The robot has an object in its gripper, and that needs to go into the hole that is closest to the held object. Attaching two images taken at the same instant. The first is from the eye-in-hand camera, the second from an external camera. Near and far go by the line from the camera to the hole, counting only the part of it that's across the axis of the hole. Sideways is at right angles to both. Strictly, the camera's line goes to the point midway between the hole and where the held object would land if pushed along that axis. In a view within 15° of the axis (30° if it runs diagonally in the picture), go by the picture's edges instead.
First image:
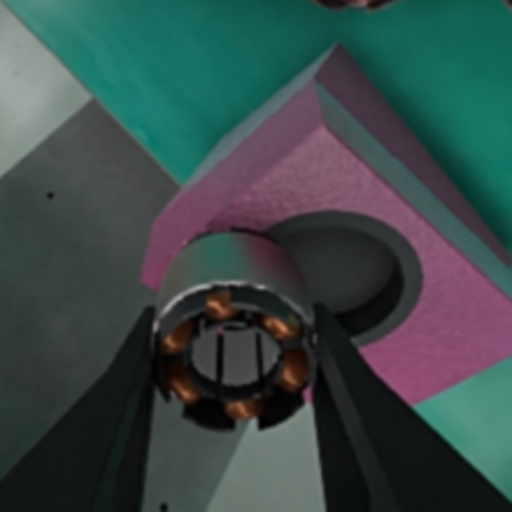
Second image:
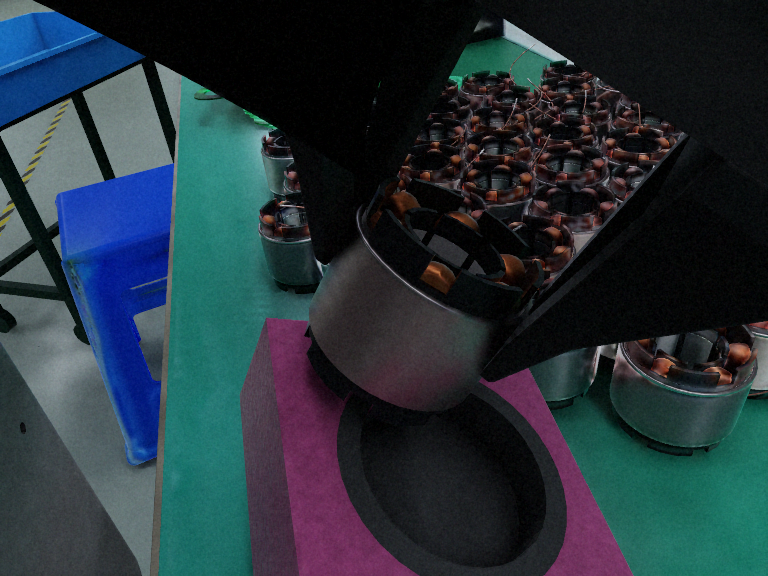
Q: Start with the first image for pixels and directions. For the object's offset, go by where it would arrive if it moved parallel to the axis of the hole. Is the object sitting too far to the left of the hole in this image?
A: Yes
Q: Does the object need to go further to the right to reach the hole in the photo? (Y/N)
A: Y
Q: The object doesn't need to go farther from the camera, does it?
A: Yes, it does.
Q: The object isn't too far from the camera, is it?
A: No, it isn't.
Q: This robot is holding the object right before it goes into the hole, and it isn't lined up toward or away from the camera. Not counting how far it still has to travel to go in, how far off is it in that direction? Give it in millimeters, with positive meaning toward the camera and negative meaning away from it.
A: +9 mm
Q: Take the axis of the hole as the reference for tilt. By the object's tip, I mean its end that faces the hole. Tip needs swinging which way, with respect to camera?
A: Toward the camera.
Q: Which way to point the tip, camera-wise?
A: Toward the camera.
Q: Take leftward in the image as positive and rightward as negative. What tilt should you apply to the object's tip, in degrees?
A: -1.9°
